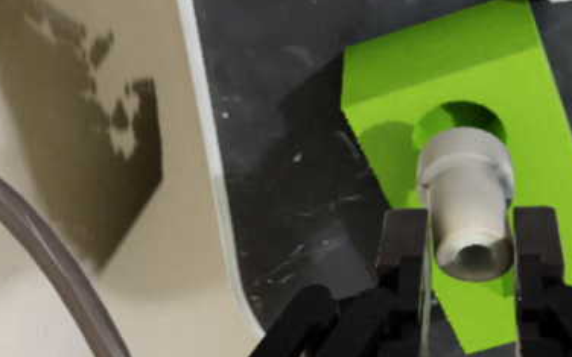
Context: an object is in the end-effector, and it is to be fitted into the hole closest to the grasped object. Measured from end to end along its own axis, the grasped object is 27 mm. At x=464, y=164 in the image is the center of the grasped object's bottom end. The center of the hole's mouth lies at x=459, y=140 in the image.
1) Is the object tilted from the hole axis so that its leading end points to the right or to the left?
right

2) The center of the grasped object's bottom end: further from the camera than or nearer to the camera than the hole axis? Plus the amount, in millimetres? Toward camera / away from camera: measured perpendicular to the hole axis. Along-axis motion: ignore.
nearer, 9.3 mm

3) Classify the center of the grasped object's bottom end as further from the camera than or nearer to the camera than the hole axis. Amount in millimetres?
nearer, 9.3 mm
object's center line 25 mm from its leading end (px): x=463, y=247
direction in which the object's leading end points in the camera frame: [0.01, -0.58, 0.81]

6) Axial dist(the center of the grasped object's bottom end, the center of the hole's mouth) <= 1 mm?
no
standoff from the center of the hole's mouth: 20.8 mm
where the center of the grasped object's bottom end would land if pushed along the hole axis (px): x=459, y=108
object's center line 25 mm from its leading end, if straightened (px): x=473, y=245
